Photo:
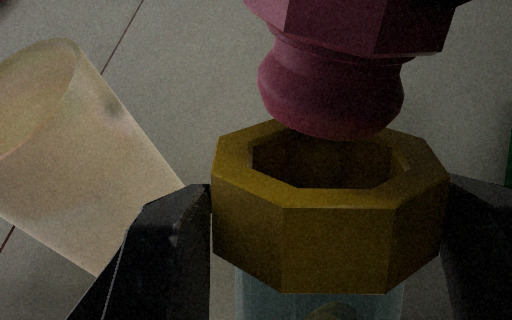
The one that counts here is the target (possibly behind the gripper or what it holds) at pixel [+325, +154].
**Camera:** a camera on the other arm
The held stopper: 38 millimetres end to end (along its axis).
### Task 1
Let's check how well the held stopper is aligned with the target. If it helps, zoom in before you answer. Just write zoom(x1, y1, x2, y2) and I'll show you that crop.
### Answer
zoom(210, 0, 510, 300)
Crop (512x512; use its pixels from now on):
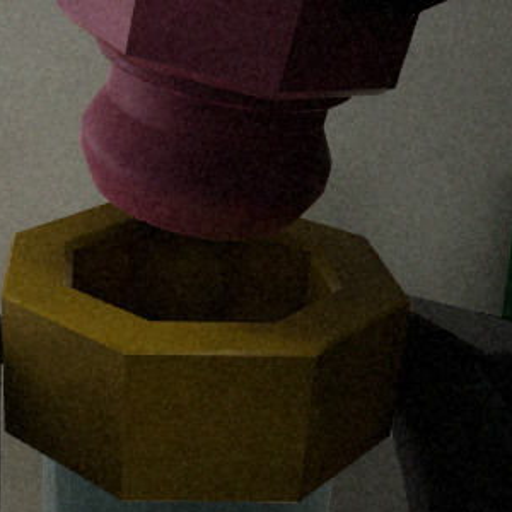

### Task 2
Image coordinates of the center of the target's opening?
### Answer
[197, 263]

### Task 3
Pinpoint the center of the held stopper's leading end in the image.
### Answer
[193, 190]

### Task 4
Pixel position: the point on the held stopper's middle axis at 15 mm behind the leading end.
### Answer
[232, 27]

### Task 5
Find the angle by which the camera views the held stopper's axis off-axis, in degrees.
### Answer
66 degrees

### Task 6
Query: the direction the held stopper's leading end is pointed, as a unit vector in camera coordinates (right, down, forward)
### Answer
[-0.15, 0.85, 0.50]

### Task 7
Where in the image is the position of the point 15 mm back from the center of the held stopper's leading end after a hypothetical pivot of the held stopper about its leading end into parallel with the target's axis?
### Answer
[203, 19]

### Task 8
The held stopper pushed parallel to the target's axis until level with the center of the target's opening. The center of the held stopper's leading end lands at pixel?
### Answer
[189, 263]

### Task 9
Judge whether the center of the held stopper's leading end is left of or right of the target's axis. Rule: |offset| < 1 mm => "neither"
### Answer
neither

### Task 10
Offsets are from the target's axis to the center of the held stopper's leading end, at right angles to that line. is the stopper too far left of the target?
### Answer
yes

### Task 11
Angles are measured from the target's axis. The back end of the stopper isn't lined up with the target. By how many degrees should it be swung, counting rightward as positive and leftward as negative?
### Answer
-9°

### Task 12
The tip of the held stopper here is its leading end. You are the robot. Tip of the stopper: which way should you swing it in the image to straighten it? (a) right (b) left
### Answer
a

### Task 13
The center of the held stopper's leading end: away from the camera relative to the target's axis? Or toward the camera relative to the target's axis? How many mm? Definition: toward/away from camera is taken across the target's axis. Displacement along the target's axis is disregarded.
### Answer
0 mm

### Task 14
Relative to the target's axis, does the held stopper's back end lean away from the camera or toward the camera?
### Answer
toward
